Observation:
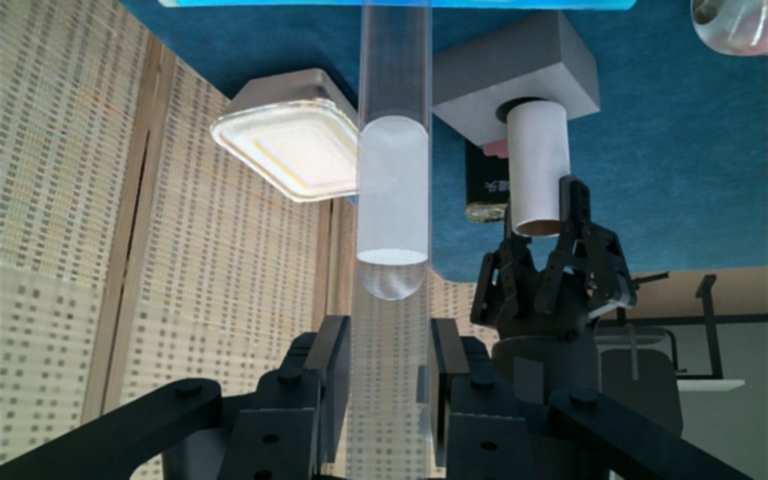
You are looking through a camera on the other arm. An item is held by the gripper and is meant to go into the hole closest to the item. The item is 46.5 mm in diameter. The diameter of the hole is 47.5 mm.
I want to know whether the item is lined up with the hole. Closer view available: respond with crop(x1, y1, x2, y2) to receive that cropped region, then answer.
crop(420, 50, 640, 270)
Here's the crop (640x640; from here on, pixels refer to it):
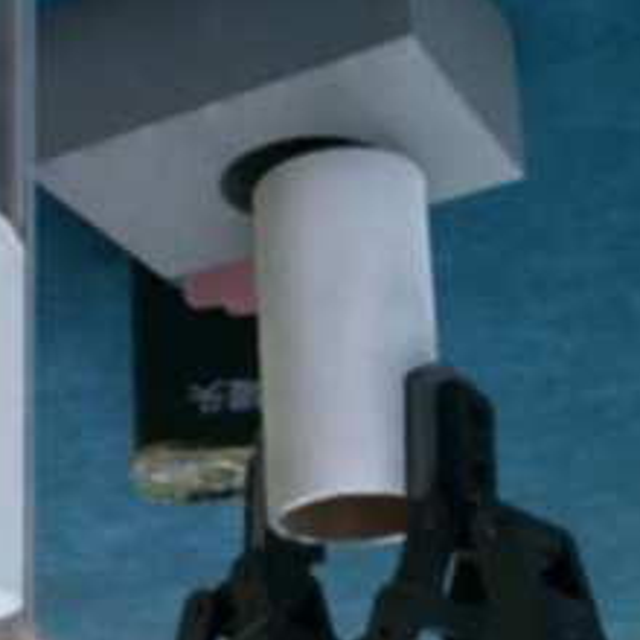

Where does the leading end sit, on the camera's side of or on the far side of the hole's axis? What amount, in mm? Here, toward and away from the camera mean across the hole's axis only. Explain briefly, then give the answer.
Leading end at [337, 190], hole at [305, 180]
Gap along the axis ≈ 1.8 mm
Pushed straight in, it lands at [337, 185]
Its miss has a component of 8.3 px away from the camera
Scale that way ≈ 1.75 px/mm
Offset = 8.3 / 1.75 = 4.7 mm
So: Far side, 4.7 mm
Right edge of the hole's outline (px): [393, 170]
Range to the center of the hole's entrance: 50.9 cm
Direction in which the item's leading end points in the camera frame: [0.02, -0.95, 0.30]
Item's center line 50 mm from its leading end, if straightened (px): [347, 356]
